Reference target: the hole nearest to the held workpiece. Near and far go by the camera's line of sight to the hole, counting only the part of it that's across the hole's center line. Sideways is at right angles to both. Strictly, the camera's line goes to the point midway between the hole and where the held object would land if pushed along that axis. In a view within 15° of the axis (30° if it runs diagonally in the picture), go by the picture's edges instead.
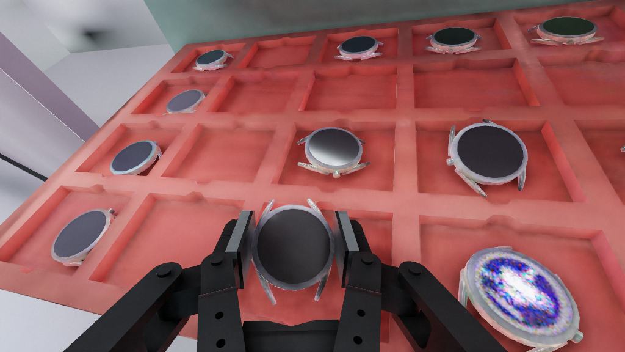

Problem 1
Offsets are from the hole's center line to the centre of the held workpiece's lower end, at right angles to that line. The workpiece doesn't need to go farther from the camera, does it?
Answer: No, it doesn't.
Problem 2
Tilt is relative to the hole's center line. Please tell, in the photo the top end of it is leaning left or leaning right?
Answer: right
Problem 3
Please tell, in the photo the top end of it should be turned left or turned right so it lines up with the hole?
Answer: left
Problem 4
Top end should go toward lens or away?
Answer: away
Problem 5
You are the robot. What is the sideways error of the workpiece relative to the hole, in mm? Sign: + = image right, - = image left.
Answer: -7.9 mm
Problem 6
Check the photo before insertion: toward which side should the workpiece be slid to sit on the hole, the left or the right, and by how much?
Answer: The right, 7.9 mm
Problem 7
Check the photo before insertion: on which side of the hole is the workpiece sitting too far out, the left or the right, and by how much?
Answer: The left, 7.9 mm
